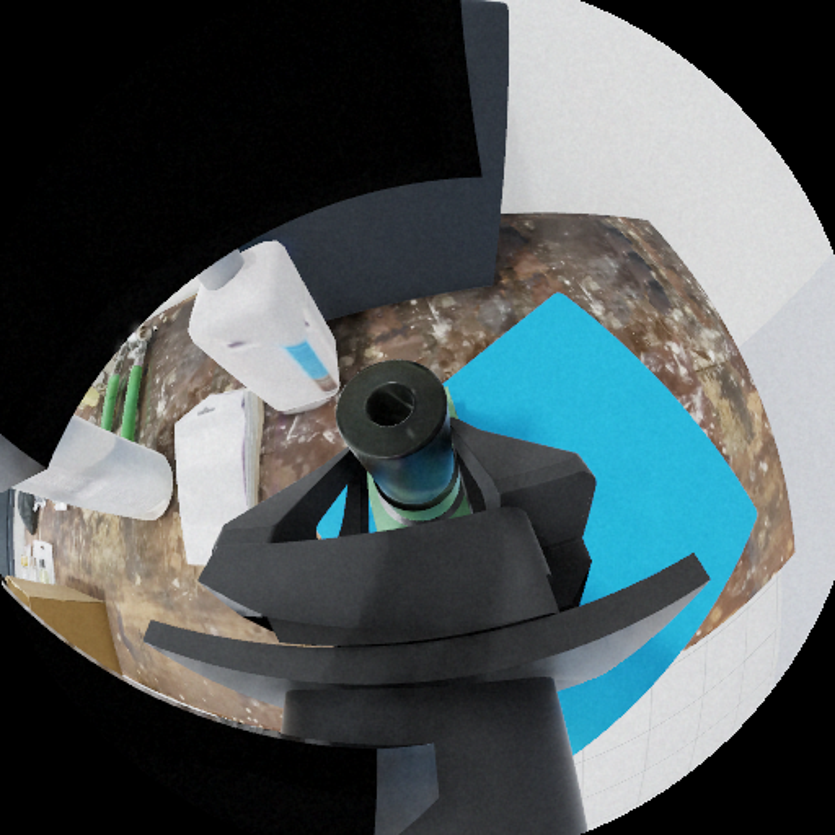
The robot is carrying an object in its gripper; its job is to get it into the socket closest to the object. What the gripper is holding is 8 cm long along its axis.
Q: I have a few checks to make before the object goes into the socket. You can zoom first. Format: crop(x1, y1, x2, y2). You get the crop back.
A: crop(280, 390, 520, 630)
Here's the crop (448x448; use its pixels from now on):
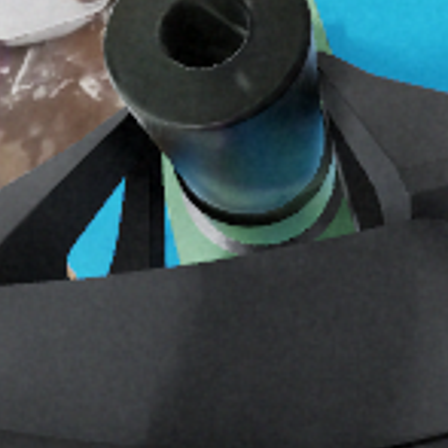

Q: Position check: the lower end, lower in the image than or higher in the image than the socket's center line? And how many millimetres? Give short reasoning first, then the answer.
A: Lower end at (261, 172), socket at (261, 172)
Gap along the axis ≈ 12.5 mm
Pushed straight in, it lands at (265, 178)
Its miss has a component of 6.0 px down in the image
Scale that way ≈ 3.08 px/mm
Offset = 6.0 / 3.08 = 1.9 mm
Answer: Lower, 1.9 mm

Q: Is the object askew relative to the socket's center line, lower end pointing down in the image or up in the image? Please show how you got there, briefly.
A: Lower end at (261, 172)
50 mm back along its center line: (233, 100)
If it were straight, that would be at (242, 138)
The difference has a component of 39.6 px up in the image
At about 4.48 px/mm, that's 39.6 / 4.48 = 8.8 mm
Its top leans asin(8.8 / 50) = 10° that way, so its lower end points down in the image
Answer: Down

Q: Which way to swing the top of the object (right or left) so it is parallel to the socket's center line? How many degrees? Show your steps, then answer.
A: Lower end at (261, 172)
50 mm back along its center line: (233, 100)
If it were straight, that would be at (242, 138)
The difference has a component of 9.5 px left
At about 4.59 px/mm, that's 9.5 / 4.59 = 2.1 mm
Its top leans asin(2.1 / 50) = 2° that way, so its lower end points right
Answer: Right, 2 degrees
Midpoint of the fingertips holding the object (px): (232, 100)
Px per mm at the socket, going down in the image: 3.1
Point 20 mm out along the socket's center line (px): (255, 162)
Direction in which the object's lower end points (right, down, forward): [0.13, 0.51, 0.85]
